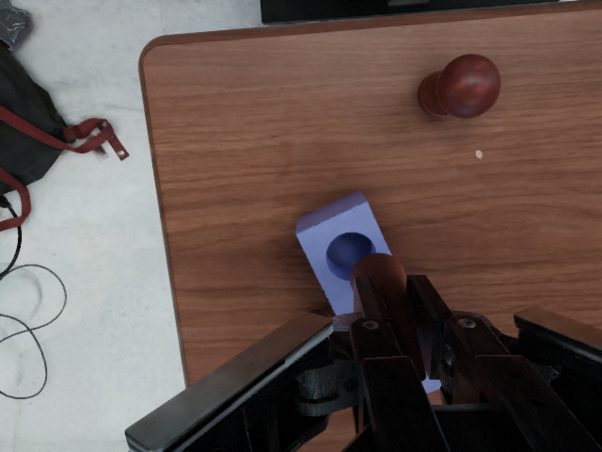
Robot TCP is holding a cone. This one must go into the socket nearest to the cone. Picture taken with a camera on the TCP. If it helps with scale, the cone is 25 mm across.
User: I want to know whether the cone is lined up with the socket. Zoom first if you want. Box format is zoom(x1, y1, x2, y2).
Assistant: zoom(250, 200, 490, 440)
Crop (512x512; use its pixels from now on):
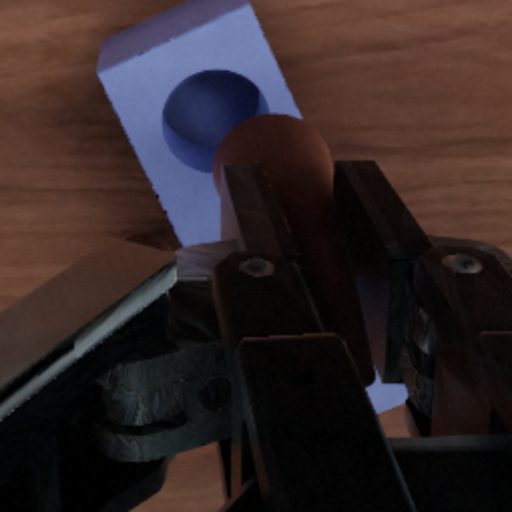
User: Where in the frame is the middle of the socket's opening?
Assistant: [215, 122]
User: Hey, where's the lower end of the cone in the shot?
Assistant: [271, 169]
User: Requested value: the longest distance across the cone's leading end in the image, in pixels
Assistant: 119 px
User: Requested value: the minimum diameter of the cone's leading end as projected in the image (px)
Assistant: 111 px
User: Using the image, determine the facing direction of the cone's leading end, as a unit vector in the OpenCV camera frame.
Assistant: [0.01, -0.24, 0.97]
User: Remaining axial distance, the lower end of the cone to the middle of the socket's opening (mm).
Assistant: 32.0 mm
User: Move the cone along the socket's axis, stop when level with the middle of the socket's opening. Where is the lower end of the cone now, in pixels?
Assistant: [252, 124]
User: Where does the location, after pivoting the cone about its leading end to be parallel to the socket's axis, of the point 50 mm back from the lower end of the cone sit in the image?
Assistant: [317, 280]
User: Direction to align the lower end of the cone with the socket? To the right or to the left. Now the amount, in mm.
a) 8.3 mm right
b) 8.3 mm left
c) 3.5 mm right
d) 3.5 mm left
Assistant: b
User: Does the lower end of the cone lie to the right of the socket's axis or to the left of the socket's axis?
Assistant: Right
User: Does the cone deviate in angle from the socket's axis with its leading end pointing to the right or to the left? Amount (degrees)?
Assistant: Left, 1°
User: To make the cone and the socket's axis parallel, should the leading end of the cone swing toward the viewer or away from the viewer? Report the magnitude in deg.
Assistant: Away, 1°
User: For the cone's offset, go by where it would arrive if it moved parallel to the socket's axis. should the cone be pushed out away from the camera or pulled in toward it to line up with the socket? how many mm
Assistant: pulled in toward the camera, 3.6 mm
